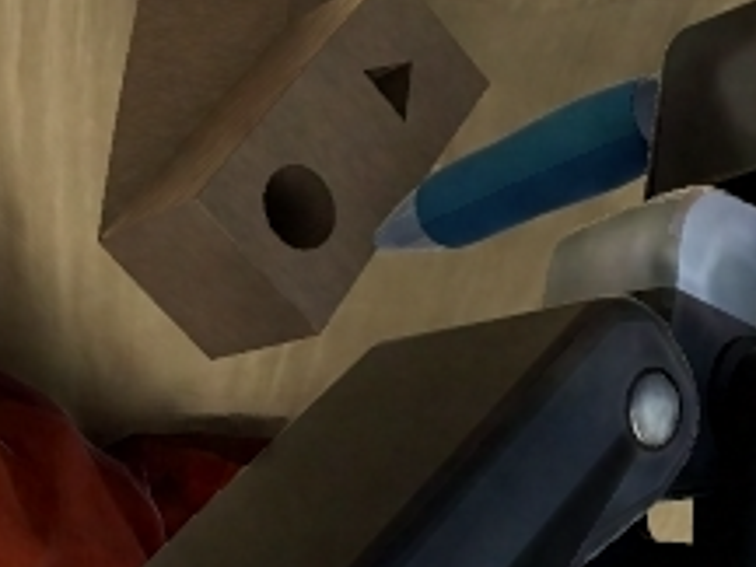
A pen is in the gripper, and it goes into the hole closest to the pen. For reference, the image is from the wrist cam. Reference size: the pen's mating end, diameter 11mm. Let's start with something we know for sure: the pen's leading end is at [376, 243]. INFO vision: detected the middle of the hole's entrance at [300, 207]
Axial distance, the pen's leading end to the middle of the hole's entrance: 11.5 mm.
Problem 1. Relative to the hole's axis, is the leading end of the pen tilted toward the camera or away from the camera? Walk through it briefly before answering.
If it were straight, the pen would be seen about 38° from end-on
It's seen about 43° from end-on
Its tail end leans 43 - 38 = 5° away from the camera, so its leading end points toward the camera
=> toward
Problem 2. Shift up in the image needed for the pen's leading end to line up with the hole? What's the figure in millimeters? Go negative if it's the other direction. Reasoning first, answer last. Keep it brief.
Leading end at [376, 243], hole at [300, 207]
Gap along the axis ≈ 11.5 mm
Pushed straight in, it lands at [331, 257]
Its miss has a component of 58.1 px down in the image
Scale that way ≈ 6.95 px/mm
Offset = 58.1 / 6.95 = 8.4 mm
=> 8.4
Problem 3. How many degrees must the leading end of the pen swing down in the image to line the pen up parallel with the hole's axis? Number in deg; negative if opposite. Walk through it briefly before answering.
Leading end at [376, 243]
50 mm back along its center line: [642, 124]
If it were straight, that would be at [634, 158]
The difference has a component of 28.5 px up in the image
At about 8.71 px/mm, that's 28.5 / 8.71 = 3.3 mm
Its tail end leans asin(3.3 / 50) = 4° that way, so its leading end points down in the image
=> -4
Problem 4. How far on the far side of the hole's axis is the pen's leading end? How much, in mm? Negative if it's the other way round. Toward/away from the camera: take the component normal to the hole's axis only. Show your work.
Leading end at [376, 243], hole at [300, 207]
Gap along the axis ≈ 11.5 mm
Pushed straight in, it lands at [331, 257]
Its miss has a component of 12.2 px away from the camera
Scale that way ≈ 5.4 px/mm
Offset = 12.2 / 5.4 = 2.3 mm
=> 2.3
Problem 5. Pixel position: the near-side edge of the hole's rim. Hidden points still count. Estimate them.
[266, 218]
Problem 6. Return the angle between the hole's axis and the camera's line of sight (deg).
35
